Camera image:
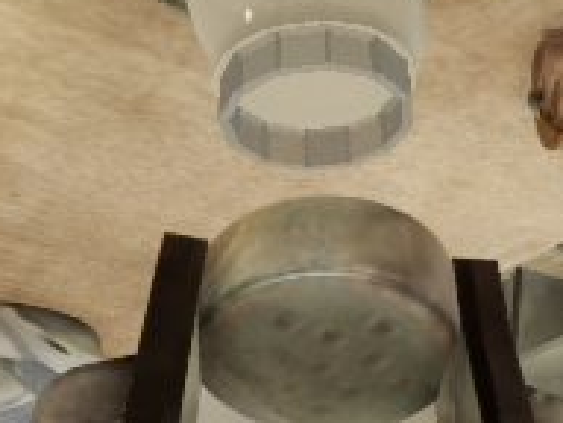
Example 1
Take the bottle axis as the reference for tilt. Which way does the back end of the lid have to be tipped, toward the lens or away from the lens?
Away from the lens
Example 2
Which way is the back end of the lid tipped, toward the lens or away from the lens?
Toward the lens
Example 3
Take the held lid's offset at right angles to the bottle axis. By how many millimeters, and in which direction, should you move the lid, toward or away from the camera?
1.6 mm away from the camera
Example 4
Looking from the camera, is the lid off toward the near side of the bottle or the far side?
Near side
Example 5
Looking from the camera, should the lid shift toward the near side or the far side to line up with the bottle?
Far side
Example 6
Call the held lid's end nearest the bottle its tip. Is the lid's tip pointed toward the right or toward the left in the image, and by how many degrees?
Toward the right, 3°
